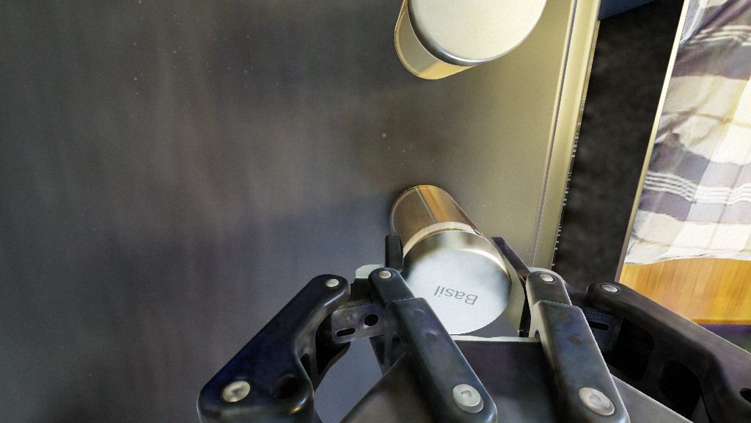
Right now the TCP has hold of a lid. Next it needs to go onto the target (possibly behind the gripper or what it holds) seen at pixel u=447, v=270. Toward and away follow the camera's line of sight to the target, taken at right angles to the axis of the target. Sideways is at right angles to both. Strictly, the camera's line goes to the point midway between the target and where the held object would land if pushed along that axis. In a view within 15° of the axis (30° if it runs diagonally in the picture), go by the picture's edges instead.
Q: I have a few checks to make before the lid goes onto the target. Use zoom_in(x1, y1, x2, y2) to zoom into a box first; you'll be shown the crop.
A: zoom_in(350, 170, 540, 360)
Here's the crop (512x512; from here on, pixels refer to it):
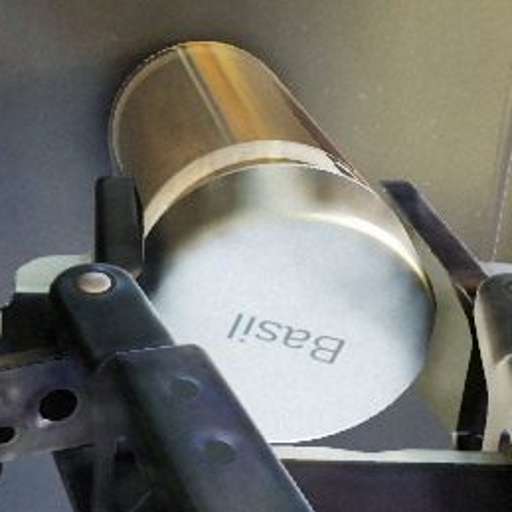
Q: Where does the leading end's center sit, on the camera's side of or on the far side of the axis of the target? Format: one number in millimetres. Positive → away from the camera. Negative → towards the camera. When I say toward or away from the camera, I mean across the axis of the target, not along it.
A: -0.2
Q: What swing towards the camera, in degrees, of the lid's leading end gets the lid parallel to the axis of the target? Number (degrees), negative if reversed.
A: -8
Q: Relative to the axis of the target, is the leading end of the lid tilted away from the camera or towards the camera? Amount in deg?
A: 8° towards
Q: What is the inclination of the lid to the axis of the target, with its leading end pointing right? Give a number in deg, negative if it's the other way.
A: 6
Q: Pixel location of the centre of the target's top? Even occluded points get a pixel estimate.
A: (263, 270)
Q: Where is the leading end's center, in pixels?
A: (270, 280)
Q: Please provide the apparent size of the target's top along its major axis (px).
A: 260
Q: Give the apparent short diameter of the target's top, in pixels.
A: 229
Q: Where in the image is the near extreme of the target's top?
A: (212, 160)
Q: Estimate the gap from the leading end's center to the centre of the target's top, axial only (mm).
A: 4.2
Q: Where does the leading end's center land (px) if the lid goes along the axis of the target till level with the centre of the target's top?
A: (264, 268)
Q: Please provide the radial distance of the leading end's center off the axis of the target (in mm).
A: 0.4
